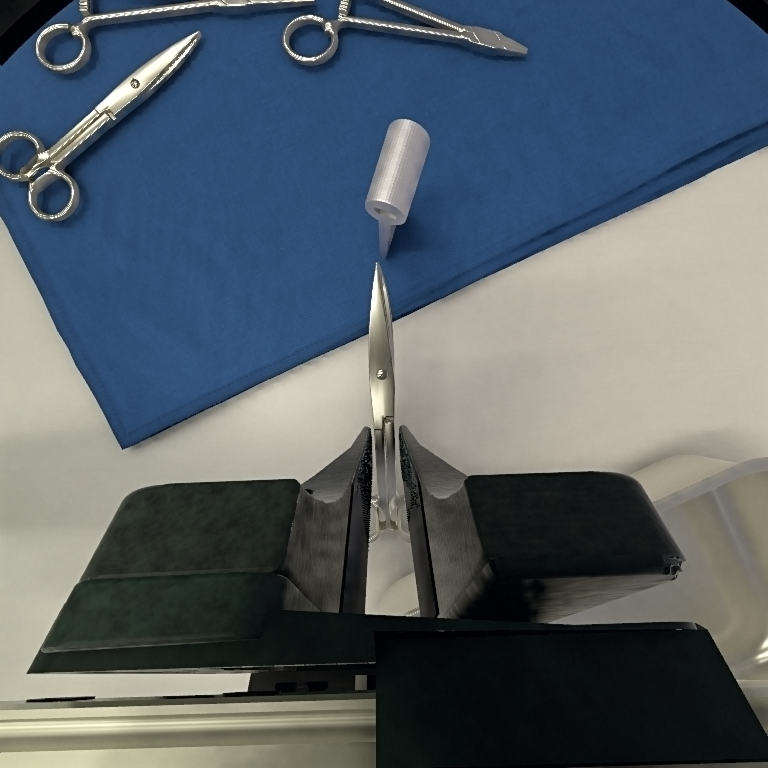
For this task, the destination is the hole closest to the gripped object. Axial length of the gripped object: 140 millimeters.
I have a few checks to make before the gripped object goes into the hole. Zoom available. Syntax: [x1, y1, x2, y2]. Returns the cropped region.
[280, 190, 480, 390]
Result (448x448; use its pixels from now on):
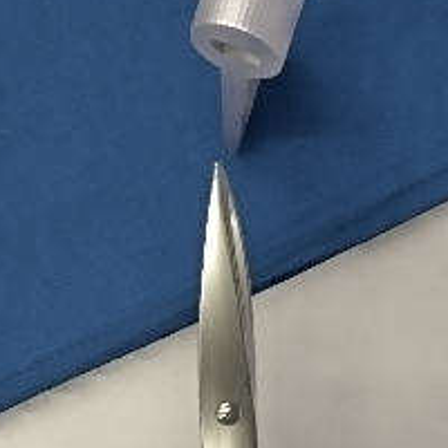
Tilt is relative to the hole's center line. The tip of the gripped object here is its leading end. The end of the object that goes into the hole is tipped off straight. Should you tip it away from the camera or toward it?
away
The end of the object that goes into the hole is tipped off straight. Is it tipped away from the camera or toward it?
toward
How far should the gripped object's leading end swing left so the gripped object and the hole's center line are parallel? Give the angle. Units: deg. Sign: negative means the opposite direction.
-21
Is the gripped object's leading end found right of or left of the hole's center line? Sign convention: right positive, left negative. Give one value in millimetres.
3.0
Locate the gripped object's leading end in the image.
[218, 161]
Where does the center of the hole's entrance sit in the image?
[235, 52]
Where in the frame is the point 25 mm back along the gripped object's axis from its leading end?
[224, 299]
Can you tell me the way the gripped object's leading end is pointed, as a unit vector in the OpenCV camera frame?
[-0.04, -0.96, -0.27]
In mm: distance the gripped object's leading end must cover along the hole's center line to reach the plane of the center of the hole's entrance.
19.4 mm
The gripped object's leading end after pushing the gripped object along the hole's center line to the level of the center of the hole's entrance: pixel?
[251, 58]
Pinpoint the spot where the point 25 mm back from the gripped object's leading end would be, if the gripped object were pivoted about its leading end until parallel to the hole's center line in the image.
[177, 292]
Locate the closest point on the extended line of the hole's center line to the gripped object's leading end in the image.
[203, 156]
